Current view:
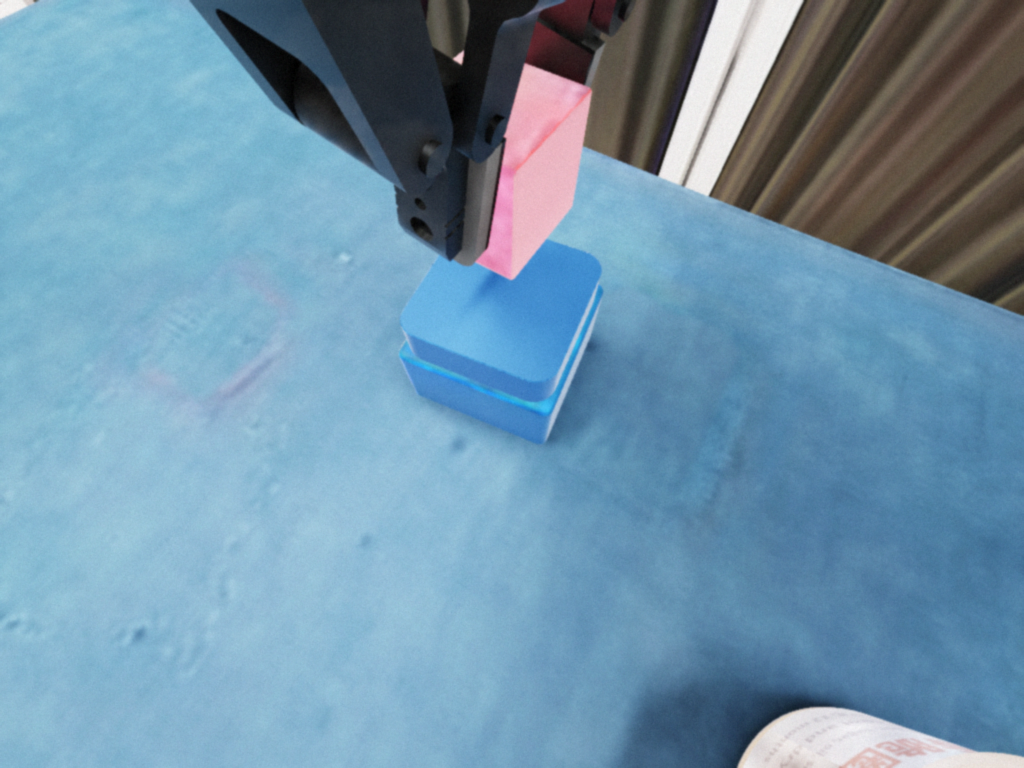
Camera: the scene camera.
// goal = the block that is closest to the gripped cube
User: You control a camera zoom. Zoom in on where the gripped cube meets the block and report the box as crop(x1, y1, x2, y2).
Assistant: crop(300, 110, 650, 460)
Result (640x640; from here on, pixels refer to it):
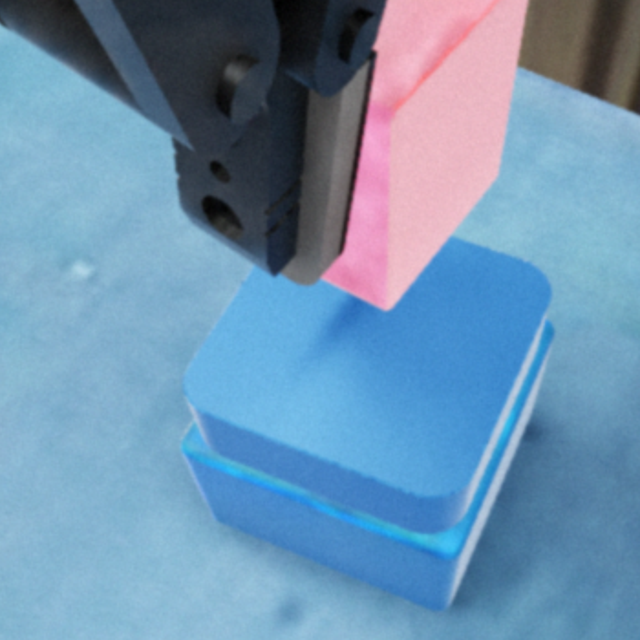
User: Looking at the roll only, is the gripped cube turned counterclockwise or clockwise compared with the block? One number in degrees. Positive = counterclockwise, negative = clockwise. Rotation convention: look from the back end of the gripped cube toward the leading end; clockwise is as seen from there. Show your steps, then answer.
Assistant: Across its leading end, its midline runs from (268, 157) to (447, 242)
Matched to the block, that would run from (260, 167) to (454, 231)
So it's rolled about 9° clockwise
Final answer: -9
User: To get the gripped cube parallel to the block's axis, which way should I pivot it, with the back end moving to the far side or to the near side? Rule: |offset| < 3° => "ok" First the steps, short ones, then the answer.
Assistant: Leading end at (355, 198)
10 mm back along its center line: (353, 148)
If it were straight, that would be at (352, 149)
The difference has a component of 0.8 px to the far side
At about 4.6 px/mm, that's 0.8 / 4.6 = 0.2 mm
Its back end leans asin(0.2 / 10) = 1° that way, so its leading end points to the near side
Final answer: ok
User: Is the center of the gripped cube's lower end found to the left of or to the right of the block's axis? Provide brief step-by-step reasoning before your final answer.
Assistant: Leading end at (355, 198), block at (372, 331)
Gap along the axis ≈ 32.2 mm
Pushed straight on, it lands at (361, 321)
Its miss has a component of 10.9 px left
Scale that way ≈ 4.96 px/mm
Offset = 10.9 / 4.96 = 2.2 mm
Final answer: Left
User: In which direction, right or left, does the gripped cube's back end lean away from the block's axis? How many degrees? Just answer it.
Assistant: Right, 1°
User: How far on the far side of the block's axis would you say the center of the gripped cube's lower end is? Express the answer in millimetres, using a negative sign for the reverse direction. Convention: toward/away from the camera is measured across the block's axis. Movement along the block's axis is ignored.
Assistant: 2.7
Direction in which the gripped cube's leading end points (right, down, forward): [-0.02, 0.45, 0.89]
